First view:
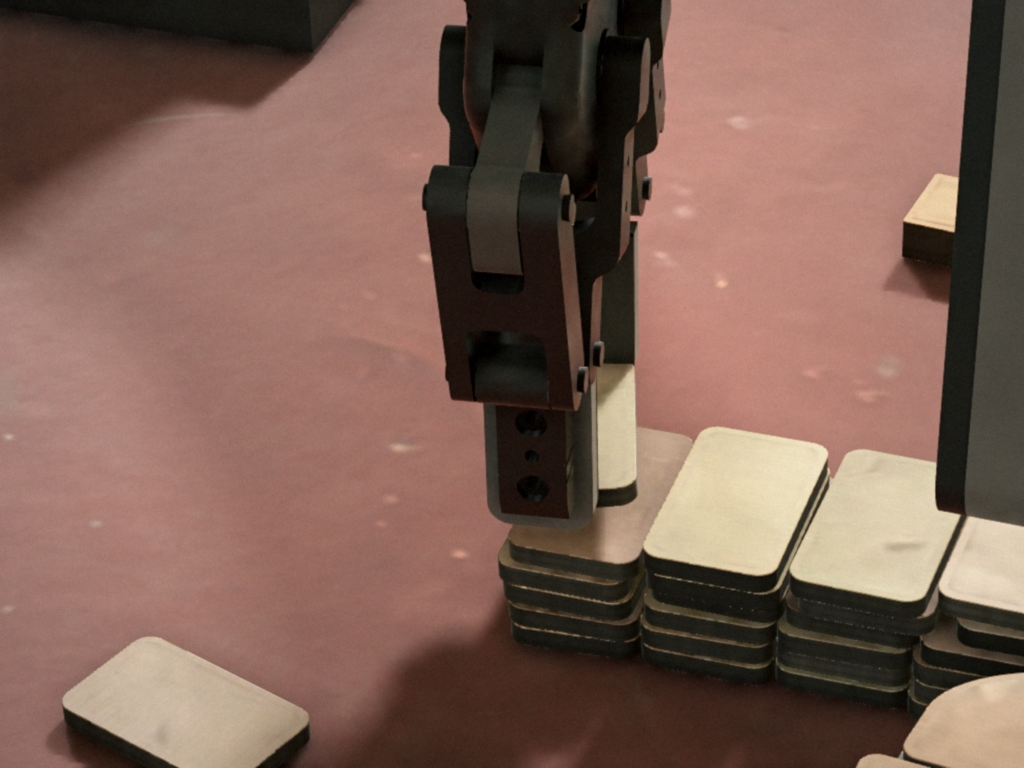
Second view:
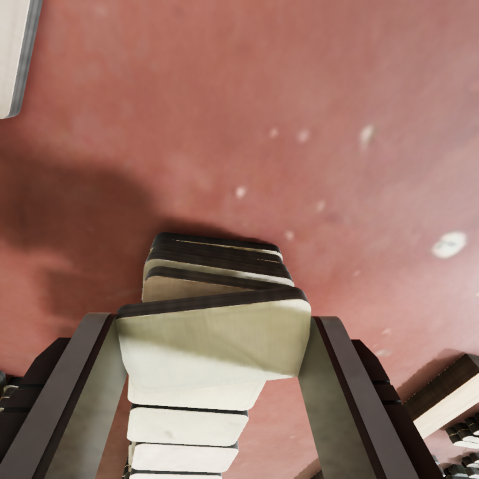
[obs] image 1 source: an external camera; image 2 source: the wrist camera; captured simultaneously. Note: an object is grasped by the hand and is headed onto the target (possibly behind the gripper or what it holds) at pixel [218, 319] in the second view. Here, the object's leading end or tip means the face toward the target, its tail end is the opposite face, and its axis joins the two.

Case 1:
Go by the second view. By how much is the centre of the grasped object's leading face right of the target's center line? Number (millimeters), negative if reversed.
0
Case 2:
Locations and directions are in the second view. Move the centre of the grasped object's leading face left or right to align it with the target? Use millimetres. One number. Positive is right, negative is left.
0
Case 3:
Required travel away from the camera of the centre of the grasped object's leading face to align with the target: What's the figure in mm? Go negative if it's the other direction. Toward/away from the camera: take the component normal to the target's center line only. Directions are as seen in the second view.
7
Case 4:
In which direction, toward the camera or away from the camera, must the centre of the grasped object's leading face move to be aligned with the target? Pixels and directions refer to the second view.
away
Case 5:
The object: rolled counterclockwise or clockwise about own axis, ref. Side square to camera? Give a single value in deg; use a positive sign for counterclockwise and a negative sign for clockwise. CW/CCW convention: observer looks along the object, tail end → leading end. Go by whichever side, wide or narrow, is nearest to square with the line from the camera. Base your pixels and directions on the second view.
7
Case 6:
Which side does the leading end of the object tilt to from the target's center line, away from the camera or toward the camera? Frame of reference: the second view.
away
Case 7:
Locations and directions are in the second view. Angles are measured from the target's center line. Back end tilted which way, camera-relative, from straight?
Toward the camera.
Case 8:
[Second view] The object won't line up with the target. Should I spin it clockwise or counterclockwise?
Spin it 18° clockwise.
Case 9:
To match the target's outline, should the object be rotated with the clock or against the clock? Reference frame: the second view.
with
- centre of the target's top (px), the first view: [602, 488]
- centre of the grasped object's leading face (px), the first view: [569, 443]
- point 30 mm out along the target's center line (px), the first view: [599, 373]
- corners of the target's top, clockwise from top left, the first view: [572, 414], [699, 436], [633, 567], [501, 543]
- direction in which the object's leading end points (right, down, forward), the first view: [0.10, 0.82, 0.56]
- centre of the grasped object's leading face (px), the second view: [216, 336]
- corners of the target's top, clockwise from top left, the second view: [143, 273], [304, 296], [276, 354], [138, 341]
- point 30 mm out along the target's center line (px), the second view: [217, 423]
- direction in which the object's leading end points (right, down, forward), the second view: [-0.07, -0.47, 0.88]
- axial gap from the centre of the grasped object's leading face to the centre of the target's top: 12 mm
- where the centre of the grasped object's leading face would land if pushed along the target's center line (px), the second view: [217, 304]
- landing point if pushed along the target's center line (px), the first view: [570, 487]
